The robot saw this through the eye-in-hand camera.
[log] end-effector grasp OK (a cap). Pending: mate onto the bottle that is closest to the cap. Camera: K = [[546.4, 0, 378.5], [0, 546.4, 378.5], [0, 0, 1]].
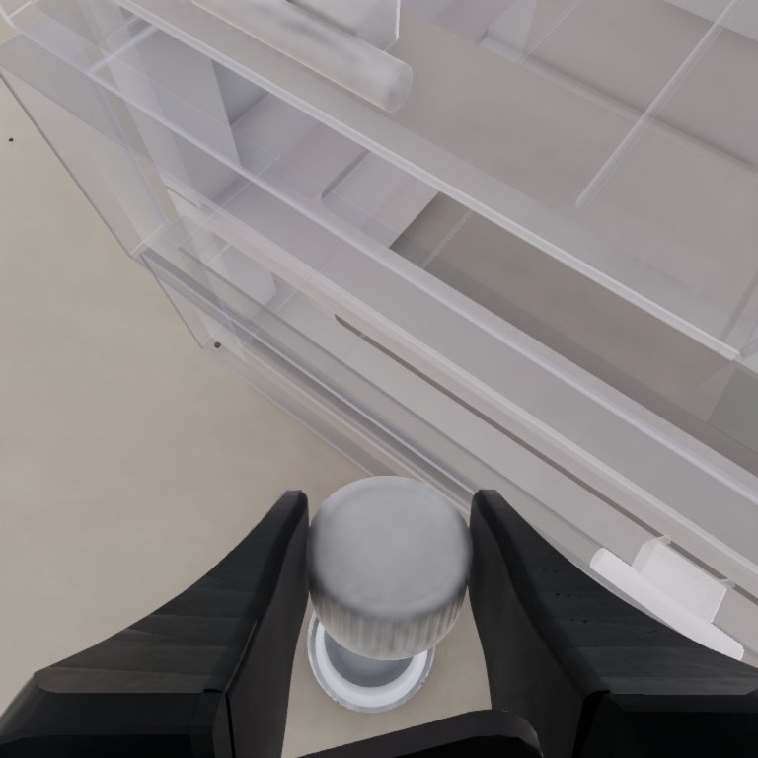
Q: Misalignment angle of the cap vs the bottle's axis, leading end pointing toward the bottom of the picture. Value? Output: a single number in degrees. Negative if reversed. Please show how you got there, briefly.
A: Leading end at [386, 582]
10 mm back along its center line: [388, 558]
If it were straight, that would be at [388, 580]
The difference has a component of 21.4 px toward the top of the picture
At about 4.82 px/mm, that's 21.4 / 4.82 = 4.4 mm
Its rear end leans asin(4.4 / 10) = 26° that way, so its leading end points toward the bottom of the picture
=> 26
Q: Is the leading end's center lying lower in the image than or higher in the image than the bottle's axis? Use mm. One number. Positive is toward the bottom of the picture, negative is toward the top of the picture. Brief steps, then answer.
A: Leading end at [386, 582], bottle at [371, 641]
Gap along the axis ≈ 15.9 mm
Pushed straight on, it lands at [384, 585]
Its miss has a component of 55.8 px toward the top of the picture
Scale that way ≈ 4.26 px/mm
Offset = 55.8 / 4.26 = 13.1 mm
=> -13.1
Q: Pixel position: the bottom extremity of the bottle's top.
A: [371, 713]
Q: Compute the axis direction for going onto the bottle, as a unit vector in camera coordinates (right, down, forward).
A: [-0.02, 0.40, 0.92]
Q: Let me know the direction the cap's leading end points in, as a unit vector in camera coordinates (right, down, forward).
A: [-0.03, 0.76, 0.65]
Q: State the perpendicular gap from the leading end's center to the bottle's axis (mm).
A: 13.5
